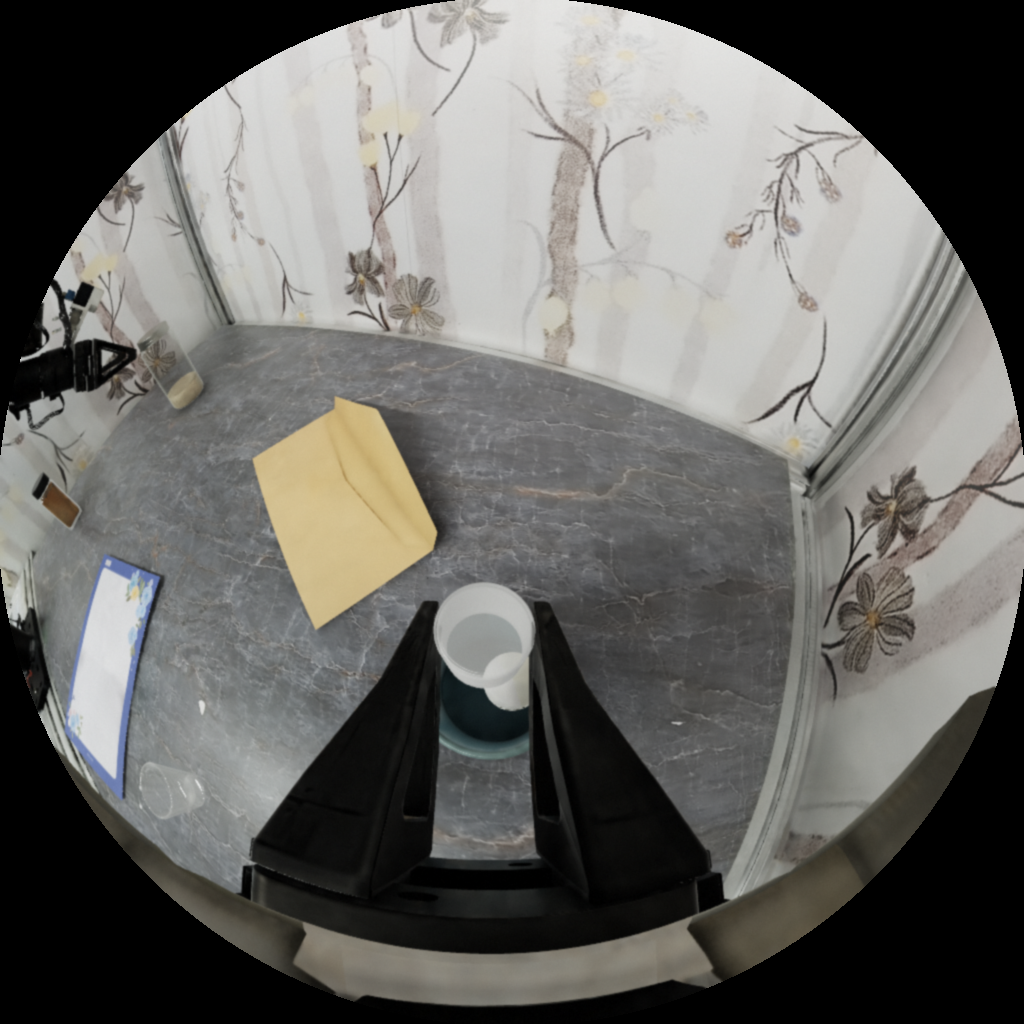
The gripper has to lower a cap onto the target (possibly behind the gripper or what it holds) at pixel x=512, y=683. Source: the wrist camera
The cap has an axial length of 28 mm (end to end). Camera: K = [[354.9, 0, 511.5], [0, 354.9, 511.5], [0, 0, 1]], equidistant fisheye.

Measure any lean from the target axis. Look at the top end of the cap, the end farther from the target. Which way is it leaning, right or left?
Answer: Right
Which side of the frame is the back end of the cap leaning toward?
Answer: Right
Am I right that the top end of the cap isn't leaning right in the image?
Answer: No
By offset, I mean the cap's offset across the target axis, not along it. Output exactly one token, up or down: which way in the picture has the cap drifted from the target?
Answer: up
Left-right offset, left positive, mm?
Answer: 9.0 mm
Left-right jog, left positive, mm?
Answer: -9.0 mm
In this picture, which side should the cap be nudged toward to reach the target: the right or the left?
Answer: It should be nudged toward the right.
